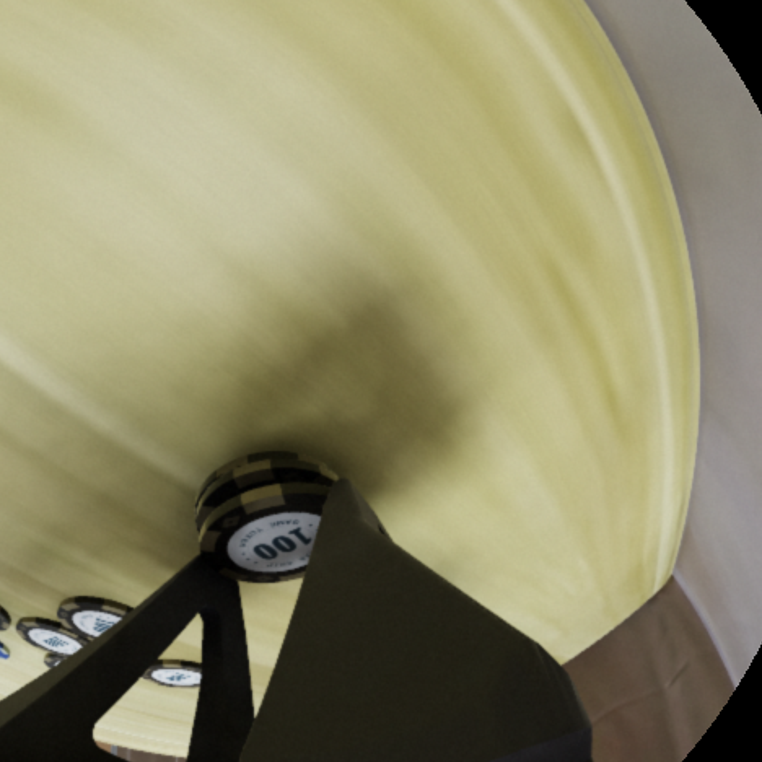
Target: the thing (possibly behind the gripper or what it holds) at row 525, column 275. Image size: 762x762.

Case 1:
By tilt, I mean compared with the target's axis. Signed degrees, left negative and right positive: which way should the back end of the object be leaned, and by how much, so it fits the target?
-2°
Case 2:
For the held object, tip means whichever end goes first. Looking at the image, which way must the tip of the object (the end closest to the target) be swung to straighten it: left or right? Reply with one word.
right
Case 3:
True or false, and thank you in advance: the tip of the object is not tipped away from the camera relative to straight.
True
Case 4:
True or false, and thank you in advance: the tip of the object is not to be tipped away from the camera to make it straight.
False
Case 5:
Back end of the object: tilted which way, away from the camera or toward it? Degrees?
Away from the camera, 5°
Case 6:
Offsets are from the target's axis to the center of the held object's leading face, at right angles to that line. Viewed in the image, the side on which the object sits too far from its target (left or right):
Right
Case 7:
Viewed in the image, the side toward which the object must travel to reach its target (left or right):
Left
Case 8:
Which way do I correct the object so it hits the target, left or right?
left
